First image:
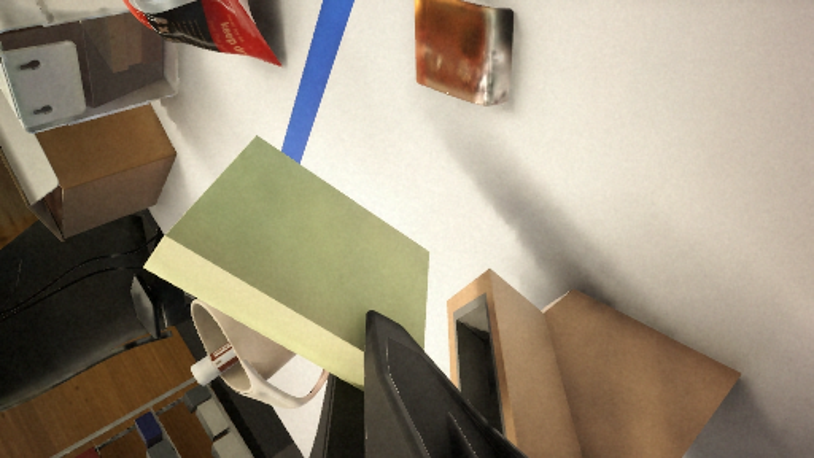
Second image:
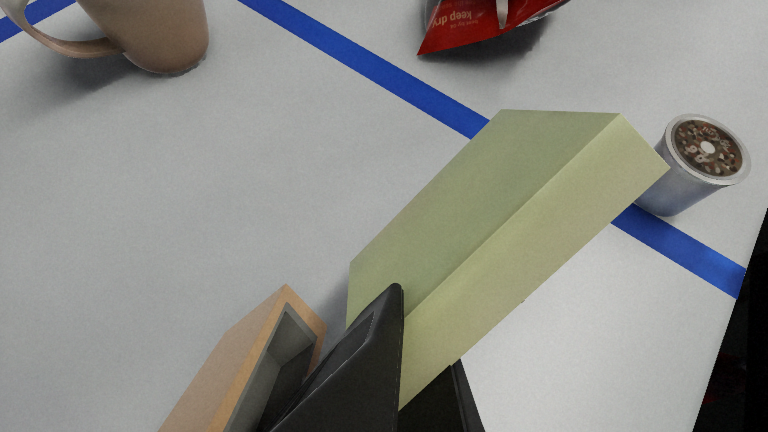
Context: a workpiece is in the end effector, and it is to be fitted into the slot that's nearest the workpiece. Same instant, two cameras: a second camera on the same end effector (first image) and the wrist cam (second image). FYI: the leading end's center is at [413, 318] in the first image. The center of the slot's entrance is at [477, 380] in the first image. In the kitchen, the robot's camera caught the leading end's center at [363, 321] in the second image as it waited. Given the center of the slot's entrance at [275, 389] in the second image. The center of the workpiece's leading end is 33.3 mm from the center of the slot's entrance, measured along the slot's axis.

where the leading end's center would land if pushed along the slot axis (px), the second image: [283, 382]
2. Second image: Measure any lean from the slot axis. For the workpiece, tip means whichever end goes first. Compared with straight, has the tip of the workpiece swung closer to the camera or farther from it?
closer
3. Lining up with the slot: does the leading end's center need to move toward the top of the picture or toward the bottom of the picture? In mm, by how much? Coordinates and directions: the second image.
0.3 mm down
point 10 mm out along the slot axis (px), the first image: [457, 366]
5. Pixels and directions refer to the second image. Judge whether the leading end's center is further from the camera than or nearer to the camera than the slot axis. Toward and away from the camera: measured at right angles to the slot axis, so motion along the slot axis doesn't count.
further
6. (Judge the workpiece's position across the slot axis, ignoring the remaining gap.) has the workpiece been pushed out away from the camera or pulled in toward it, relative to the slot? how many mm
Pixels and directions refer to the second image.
pushed out away from the camera, 5.4 mm
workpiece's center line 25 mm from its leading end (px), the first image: [355, 277]
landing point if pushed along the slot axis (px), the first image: [479, 366]
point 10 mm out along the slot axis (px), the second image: [299, 371]
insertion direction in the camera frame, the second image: [-0.77, 0.62, 0.18]
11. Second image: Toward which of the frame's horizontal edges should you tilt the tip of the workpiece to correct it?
Toward the top edge
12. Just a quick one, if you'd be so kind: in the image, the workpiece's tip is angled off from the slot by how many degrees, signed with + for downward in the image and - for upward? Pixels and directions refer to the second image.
+5°
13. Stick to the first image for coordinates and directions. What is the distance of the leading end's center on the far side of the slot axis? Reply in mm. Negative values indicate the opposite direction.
+3.3
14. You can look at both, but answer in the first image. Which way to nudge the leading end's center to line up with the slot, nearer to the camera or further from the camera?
nearer
